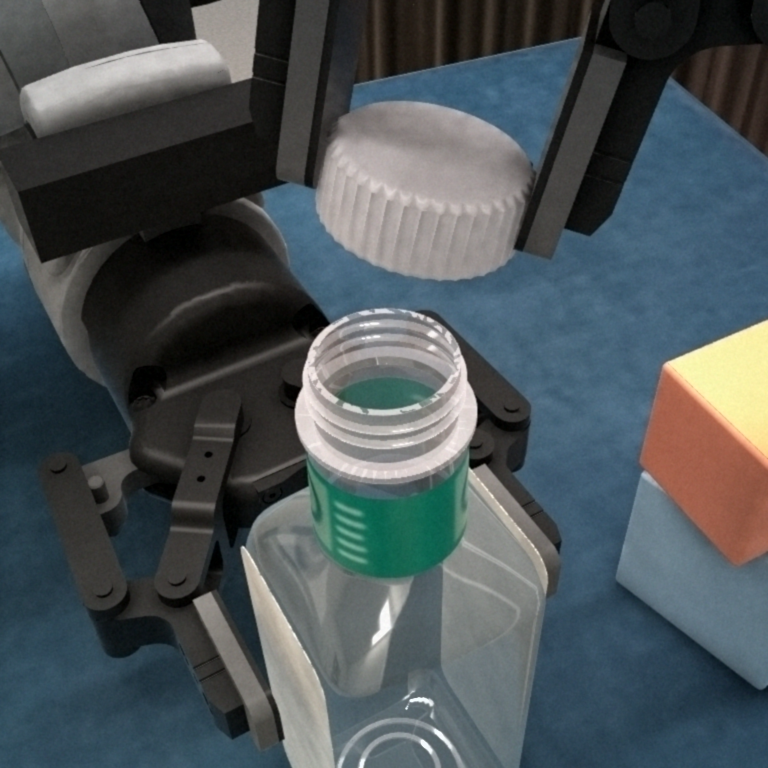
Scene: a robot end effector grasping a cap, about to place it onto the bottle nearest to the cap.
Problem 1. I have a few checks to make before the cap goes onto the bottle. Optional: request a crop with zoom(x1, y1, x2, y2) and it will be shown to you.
zoom(230, 90, 640, 500)
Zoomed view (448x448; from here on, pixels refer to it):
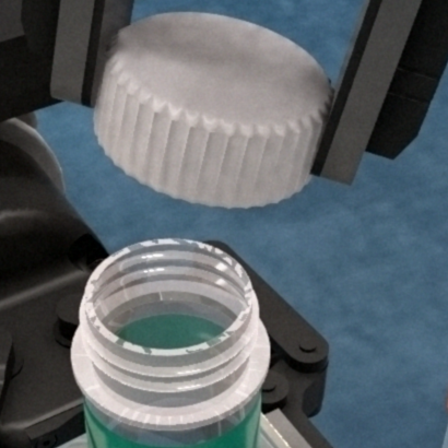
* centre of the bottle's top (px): x=168, y=294
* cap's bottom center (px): x=205, y=140
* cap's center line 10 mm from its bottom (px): x=218, y=87
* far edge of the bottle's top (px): x=168, y=238
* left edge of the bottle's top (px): x=83, y=295
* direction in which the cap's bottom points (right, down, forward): [-0.18, 0.73, 0.65]
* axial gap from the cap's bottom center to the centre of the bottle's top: 30.0 mm
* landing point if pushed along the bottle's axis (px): x=205, y=276
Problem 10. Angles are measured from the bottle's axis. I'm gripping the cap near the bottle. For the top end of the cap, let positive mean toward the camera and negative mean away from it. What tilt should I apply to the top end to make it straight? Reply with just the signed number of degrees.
4
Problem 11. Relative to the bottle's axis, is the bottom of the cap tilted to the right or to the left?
left
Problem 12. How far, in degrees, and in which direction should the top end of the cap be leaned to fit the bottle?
12° to the left
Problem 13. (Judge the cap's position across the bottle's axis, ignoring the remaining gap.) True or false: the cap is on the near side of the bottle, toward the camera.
False
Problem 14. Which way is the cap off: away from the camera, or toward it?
away
